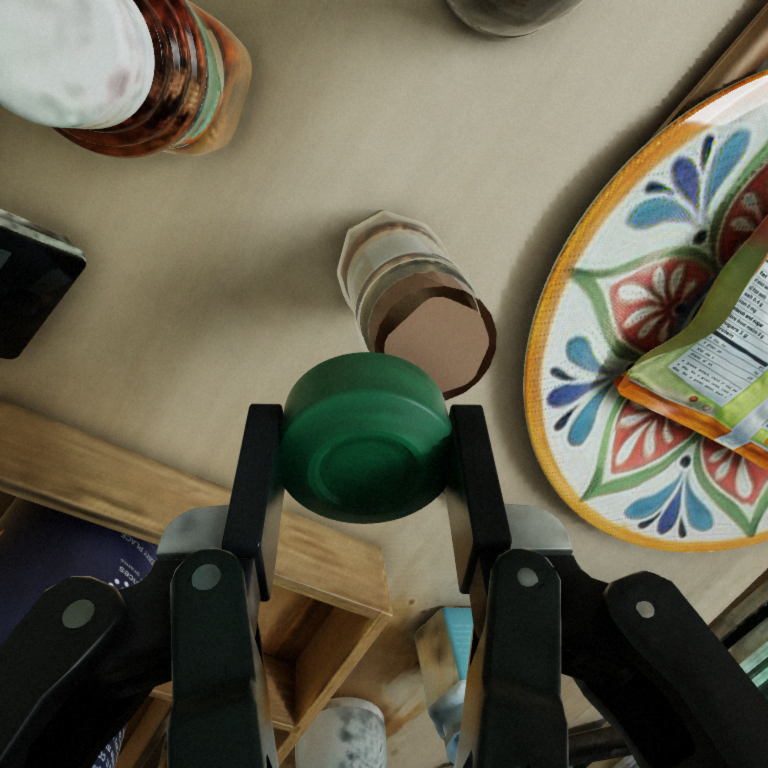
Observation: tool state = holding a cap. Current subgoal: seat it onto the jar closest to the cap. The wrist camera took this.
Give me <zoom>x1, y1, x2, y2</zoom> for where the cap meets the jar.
<zoom>160, 160, 540, 540</zoom>
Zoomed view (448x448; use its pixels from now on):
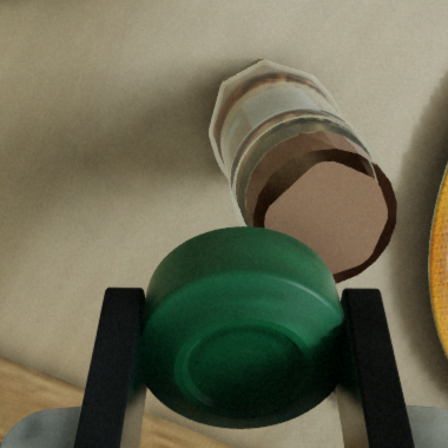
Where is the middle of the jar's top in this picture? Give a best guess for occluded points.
(327, 223)
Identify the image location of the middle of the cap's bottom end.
(242, 305)
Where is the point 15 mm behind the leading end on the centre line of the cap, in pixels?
(243, 355)
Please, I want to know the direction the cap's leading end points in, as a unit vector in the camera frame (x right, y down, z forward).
[-0.05, -0.59, 0.81]
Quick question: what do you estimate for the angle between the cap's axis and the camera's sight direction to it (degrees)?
40°
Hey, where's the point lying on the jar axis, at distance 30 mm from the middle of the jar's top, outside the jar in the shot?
(358, 278)
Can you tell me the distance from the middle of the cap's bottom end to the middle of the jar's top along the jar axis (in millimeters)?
23.1 mm
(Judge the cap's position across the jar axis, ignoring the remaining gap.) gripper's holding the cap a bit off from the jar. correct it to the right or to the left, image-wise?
to the right
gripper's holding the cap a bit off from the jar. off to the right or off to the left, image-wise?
to the left
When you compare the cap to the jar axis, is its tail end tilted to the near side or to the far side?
far side
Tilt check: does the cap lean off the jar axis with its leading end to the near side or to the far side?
near side
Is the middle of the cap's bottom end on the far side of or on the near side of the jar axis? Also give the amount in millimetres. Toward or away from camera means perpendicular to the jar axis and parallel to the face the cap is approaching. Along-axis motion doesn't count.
far side, 0.5 mm
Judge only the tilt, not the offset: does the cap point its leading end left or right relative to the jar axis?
right
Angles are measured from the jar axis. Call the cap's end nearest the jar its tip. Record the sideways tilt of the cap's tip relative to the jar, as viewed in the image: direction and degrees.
Right, 8°
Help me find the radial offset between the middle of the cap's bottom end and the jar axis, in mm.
24.3 mm
